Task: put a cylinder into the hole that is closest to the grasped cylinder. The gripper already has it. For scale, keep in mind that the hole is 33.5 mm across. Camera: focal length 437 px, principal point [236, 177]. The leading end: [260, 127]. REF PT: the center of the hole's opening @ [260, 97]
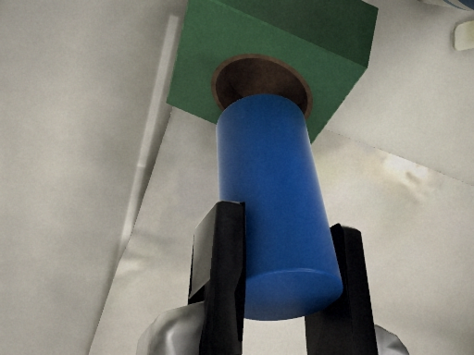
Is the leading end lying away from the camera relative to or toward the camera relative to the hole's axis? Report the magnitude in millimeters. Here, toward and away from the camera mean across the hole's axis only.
toward, 0.8 mm
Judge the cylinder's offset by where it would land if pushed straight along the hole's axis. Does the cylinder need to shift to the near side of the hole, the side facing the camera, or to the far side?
far
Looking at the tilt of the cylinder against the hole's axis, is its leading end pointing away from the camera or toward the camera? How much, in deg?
away, 8.1 degrees
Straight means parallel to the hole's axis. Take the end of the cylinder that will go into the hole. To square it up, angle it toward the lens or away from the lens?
Toward the lens
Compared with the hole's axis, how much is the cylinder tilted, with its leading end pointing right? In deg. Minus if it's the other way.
-18.8
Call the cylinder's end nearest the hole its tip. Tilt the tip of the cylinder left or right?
Right
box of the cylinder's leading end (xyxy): [216, 93, 304, 157]
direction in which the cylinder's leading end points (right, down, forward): [-0.06, -0.77, 0.64]
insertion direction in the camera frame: [0.28, -0.77, 0.57]
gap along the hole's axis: 14.4 mm
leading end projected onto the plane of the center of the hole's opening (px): [270, 99]
